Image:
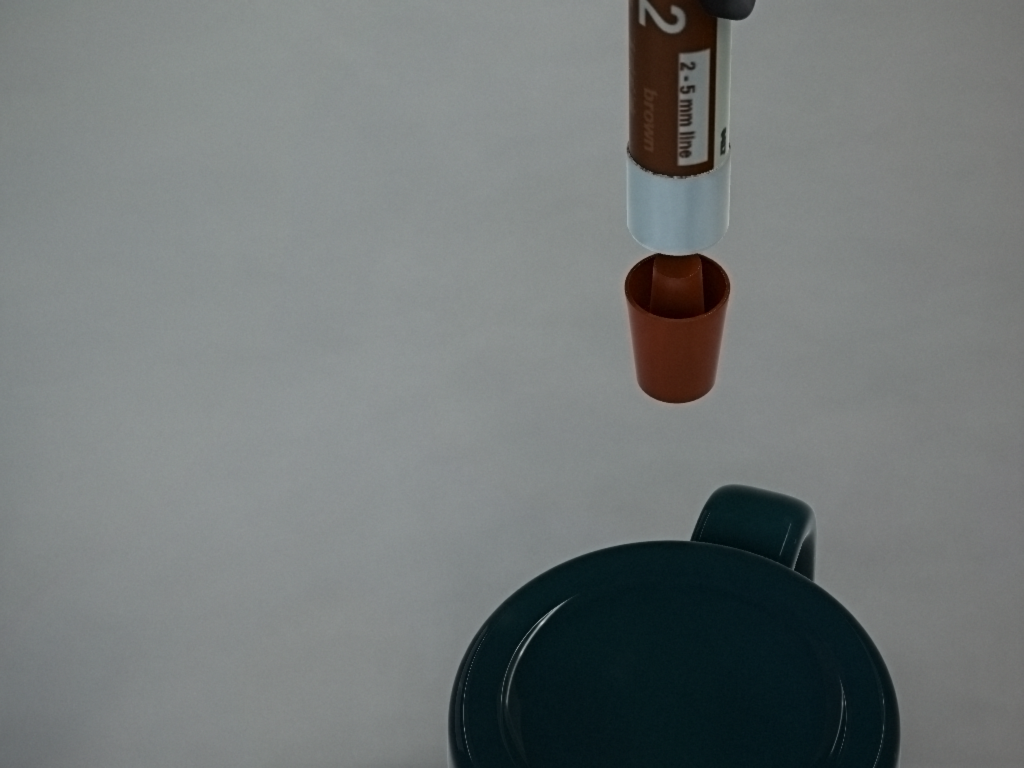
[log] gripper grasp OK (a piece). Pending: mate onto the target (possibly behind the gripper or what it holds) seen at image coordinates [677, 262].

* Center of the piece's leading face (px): [677, 226]
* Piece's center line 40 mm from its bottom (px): [681, 30]
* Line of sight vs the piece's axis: 53°
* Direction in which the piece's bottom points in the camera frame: [0.03, 0.76, 0.65]
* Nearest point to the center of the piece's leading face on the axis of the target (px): [678, 227]
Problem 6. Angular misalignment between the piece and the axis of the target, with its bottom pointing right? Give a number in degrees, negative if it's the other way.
0
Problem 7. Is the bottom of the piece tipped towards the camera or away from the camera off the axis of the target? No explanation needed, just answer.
Towards
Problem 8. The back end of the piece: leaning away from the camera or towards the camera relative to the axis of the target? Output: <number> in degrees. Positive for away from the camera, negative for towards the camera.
5
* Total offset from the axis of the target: 0.2 mm
